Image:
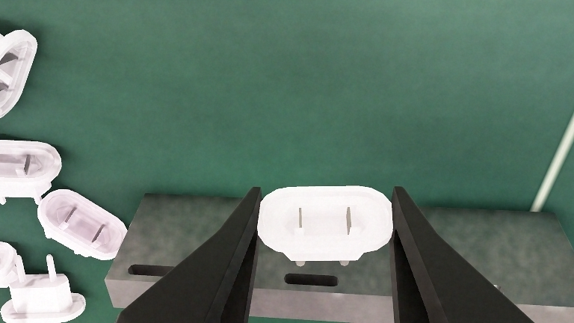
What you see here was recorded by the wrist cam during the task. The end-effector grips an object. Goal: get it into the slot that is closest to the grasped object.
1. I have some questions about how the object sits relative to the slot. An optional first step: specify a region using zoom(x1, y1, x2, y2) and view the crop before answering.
zoom(190, 103, 410, 323)
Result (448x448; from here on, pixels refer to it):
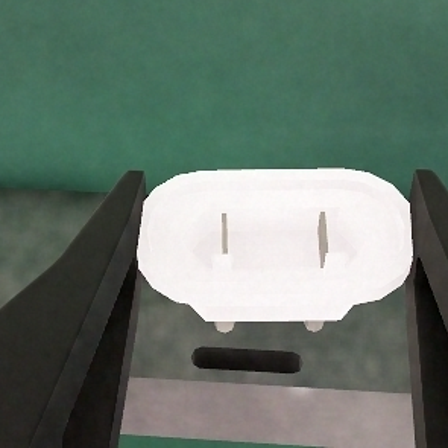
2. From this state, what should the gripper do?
Tilt the object's tail end 18° away from the camera, pivoting on its leading end. Roll it 4° clockwise, as seen from its tail end. Shift the object 4.2 mm left and 2.4 mm away from the camera. Then slide it straight in.
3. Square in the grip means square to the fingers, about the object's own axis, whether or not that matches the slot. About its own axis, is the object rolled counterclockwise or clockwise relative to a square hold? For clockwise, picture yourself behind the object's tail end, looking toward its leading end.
counterclockwise
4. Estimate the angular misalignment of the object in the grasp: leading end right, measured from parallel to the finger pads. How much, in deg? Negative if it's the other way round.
0
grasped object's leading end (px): (268, 326)
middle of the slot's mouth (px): (246, 359)
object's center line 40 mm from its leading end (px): (275, 226)
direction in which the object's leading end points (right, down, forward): [0.03, 0.58, 0.82]
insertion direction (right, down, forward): [0.01, 0.80, 0.60]
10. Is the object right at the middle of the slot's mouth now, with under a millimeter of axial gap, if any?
no
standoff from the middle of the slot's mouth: 13.5 mm
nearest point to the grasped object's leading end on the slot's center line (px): (248, 315)
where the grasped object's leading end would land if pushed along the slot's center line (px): (266, 370)
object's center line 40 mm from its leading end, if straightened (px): (277, 170)
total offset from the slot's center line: 4.8 mm
